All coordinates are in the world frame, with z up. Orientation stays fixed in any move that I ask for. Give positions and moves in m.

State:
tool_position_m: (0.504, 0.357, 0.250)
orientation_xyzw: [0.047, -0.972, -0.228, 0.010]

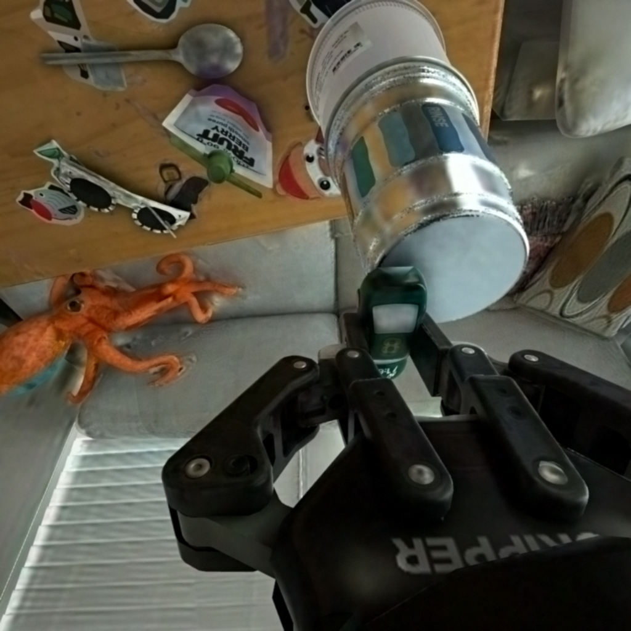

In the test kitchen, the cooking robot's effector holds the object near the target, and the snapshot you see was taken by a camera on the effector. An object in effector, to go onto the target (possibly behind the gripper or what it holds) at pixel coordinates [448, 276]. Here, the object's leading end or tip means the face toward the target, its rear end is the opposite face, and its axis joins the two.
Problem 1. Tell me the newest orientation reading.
[0.047, -0.972, -0.228, 0.010]
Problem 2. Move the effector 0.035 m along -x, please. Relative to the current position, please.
(-0.035, 0.000, 0.000)
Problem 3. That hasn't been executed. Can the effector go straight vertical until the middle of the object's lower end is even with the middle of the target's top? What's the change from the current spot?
(0.000, 0.000, -0.004)
